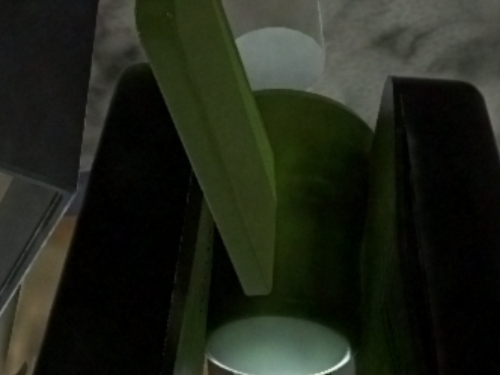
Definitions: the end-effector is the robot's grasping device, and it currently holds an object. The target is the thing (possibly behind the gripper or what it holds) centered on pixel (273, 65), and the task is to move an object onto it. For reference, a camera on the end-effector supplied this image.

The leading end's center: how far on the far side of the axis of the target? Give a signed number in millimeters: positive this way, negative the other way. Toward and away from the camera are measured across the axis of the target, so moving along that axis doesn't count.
2.1

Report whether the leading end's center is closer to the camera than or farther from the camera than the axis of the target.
farther

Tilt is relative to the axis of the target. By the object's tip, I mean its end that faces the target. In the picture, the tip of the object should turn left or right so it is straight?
left

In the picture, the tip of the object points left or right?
right

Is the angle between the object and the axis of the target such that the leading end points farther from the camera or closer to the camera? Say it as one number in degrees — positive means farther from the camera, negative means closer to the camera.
2

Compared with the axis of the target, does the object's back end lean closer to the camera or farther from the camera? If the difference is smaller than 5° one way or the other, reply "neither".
neither

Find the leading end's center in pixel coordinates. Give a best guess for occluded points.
(281, 141)

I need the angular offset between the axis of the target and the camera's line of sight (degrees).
47

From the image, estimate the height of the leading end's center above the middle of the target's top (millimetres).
7.4

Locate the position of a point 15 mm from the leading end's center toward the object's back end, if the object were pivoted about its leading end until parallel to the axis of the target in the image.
(288, 290)

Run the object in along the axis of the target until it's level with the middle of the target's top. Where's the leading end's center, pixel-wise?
(278, 80)

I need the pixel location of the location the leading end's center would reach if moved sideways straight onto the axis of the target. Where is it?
(275, 127)
